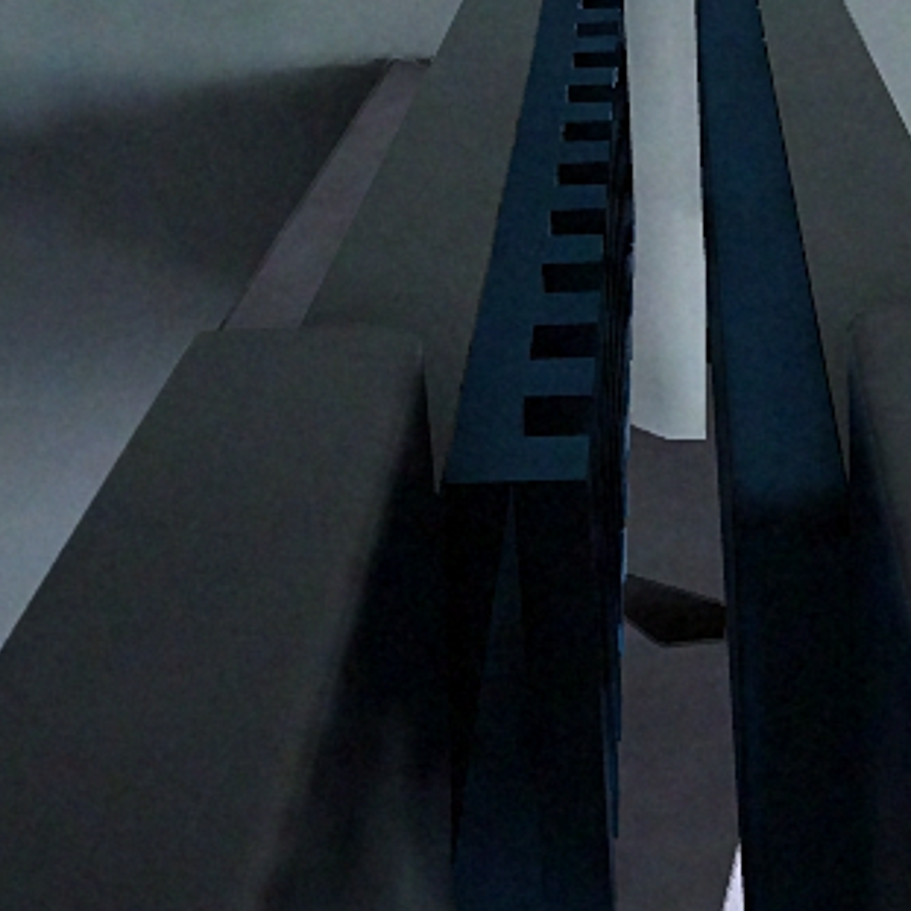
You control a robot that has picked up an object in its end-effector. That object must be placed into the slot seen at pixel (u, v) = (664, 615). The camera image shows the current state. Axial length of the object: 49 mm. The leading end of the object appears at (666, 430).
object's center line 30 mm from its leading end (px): (643, 7)
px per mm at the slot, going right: 16.4
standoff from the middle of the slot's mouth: 8 mm
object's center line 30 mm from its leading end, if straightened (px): (686, 67)
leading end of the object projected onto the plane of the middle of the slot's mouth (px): (662, 504)

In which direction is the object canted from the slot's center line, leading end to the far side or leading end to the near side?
near side

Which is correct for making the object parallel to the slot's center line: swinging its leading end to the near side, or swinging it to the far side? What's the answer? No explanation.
far side

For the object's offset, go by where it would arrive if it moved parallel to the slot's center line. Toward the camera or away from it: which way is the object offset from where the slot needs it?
Away

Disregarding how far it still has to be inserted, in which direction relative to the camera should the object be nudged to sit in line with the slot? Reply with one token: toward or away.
toward

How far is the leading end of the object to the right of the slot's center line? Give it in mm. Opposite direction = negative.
-1

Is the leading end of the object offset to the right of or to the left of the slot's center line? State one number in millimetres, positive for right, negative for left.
-1

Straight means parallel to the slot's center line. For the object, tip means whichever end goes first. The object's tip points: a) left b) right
b

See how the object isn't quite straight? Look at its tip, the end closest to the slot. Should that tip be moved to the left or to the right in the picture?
Left
